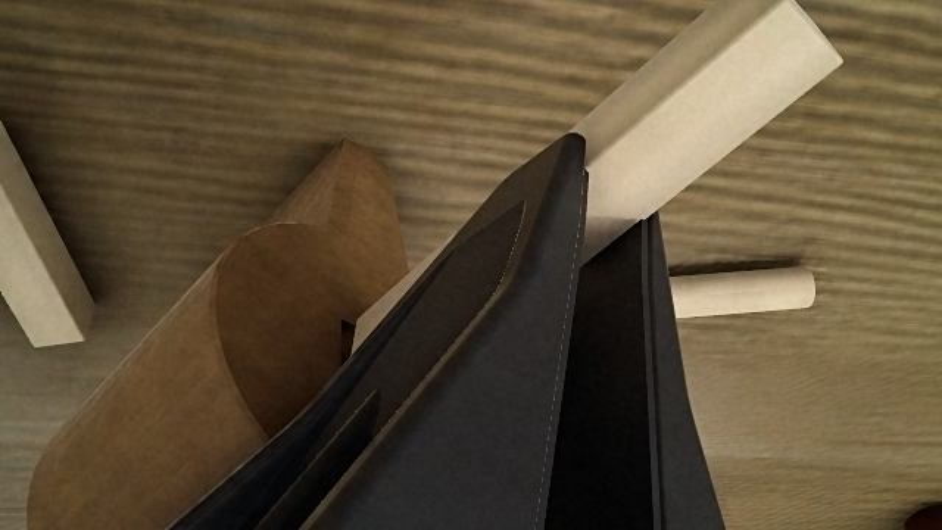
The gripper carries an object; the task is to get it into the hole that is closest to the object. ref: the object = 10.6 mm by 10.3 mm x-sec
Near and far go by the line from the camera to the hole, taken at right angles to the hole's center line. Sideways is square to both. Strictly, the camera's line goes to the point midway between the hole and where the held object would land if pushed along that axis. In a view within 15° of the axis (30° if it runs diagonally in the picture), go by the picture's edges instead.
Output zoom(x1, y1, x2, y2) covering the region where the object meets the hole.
zoom(240, 270, 440, 470)
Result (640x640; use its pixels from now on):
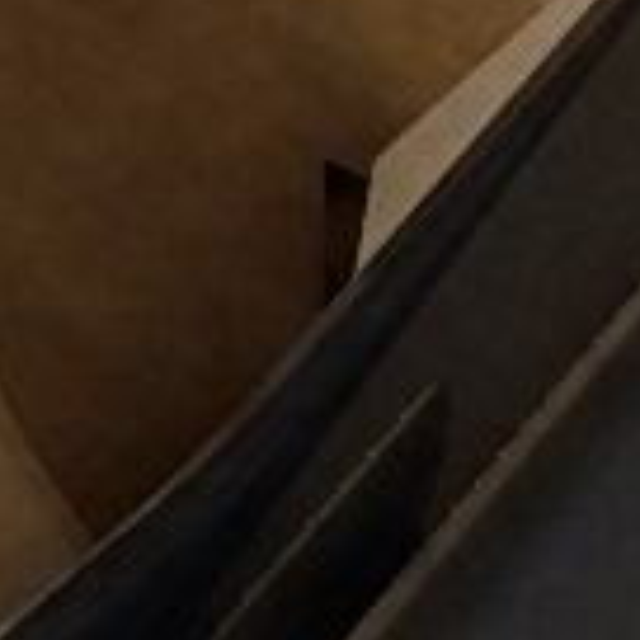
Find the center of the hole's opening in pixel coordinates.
(429, 309)
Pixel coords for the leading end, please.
(451, 299)
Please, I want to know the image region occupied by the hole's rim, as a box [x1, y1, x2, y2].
[321, 155, 538, 466]
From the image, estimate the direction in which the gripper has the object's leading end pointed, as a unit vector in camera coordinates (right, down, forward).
[-0.68, 0.58, 0.43]
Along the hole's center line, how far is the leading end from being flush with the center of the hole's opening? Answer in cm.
0.2 cm
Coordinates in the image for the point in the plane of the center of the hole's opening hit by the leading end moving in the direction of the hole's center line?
(418, 328)
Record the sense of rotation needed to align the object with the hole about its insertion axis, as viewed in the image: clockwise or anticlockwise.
anticlockwise
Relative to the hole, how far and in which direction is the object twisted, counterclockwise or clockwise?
It's twisted 8.3° clockwise.
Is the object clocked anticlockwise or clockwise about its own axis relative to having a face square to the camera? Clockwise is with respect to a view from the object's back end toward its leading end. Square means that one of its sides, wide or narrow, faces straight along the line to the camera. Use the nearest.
Anticlockwise
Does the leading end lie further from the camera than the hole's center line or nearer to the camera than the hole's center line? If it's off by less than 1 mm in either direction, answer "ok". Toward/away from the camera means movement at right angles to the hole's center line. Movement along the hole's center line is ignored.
Nearer
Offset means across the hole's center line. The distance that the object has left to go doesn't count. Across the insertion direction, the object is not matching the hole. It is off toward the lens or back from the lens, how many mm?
Toward the lens, 2 mm.
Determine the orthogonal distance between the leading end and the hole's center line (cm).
0.2 cm
